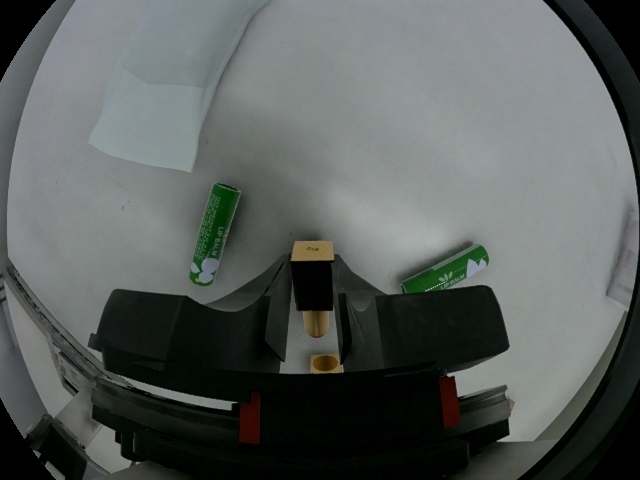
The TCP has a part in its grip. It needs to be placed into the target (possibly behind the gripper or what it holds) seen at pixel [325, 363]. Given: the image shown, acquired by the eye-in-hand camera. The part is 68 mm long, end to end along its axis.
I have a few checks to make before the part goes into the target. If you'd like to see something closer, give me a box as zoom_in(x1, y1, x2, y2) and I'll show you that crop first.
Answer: zoom_in(210, 230, 390, 410)
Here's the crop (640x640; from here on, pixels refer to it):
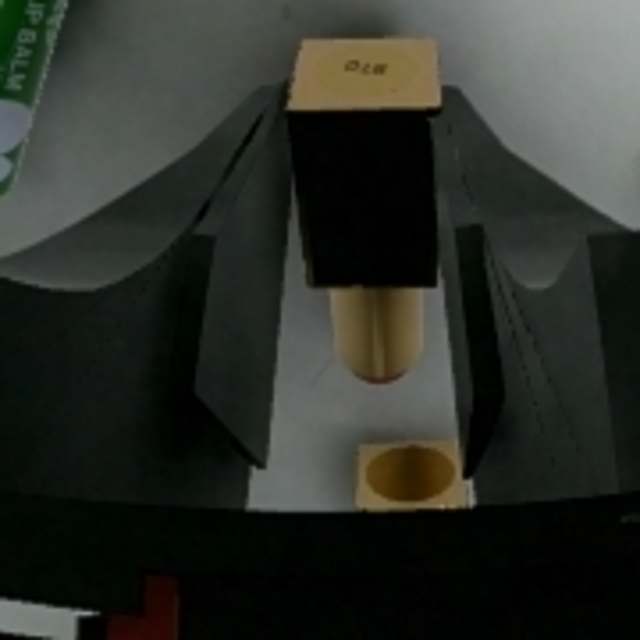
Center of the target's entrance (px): [410, 472]
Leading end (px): [379, 363]
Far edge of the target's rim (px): [408, 445]
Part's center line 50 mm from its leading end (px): [370, 163]
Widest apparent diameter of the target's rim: 90 px
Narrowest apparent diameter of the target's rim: 56 px
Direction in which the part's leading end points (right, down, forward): [0.03, 0.89, 0.45]
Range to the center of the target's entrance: 19.4 cm
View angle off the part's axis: 42°
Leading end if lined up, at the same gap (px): [405, 371]
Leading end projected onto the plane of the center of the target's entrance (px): [386, 464]
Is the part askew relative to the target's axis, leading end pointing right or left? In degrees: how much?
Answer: Left, 1°
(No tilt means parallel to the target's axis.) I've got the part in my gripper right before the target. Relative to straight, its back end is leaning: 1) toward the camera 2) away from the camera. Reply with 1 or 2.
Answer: 1
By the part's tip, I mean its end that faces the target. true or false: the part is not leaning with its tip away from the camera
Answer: false
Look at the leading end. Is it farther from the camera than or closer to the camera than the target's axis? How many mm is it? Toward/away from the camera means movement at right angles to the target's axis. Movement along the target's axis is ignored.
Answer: Farther, 3.3 mm
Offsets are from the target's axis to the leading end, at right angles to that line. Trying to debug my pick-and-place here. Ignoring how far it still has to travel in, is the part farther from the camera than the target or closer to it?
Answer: Farther
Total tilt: 15°
